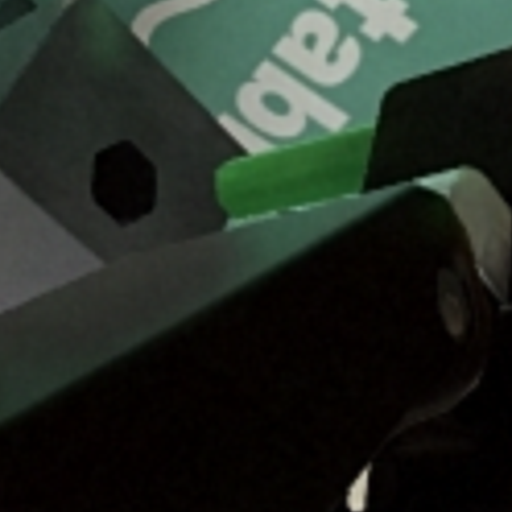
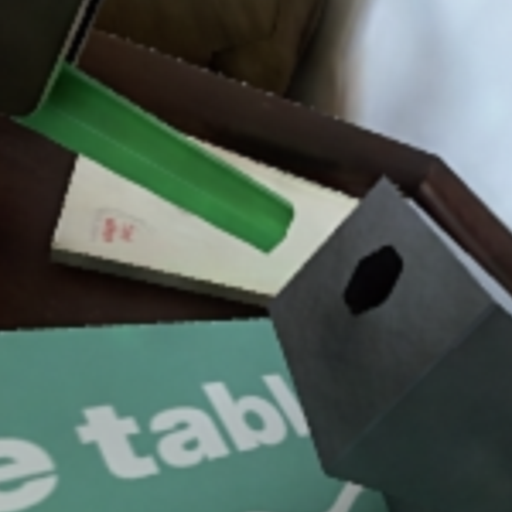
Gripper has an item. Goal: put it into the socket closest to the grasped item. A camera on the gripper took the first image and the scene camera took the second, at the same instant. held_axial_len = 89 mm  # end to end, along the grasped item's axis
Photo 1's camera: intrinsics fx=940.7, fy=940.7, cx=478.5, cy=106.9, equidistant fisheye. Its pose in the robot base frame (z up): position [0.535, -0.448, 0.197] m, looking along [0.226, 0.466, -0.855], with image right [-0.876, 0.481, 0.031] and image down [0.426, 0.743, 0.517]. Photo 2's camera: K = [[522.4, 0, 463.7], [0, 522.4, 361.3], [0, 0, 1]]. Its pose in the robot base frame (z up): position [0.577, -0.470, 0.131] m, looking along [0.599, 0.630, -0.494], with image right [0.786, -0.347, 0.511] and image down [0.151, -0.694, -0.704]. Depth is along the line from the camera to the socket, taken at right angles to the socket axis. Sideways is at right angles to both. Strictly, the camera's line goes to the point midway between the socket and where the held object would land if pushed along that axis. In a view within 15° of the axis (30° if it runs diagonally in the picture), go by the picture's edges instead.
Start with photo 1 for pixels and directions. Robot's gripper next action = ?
Tilt the item's tail end 9° toward the camera, pivoting on its leading end. Shift the item 5.0 mm up in the image and 9.8 mm toward the camera. Then slide it straight in.
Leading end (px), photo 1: (233, 190)
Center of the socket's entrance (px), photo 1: (124, 182)
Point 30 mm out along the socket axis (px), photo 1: (270, 140)
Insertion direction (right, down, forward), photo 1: [-0.83, 0.22, 0.51]
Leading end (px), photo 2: (280, 228)
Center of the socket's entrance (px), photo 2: (372, 279)
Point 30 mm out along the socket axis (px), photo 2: (187, 145)
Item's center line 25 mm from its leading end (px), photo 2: (94, 121)
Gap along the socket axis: 11.4 mm
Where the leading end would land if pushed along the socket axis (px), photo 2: (335, 267)
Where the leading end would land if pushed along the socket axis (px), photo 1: (183, 202)
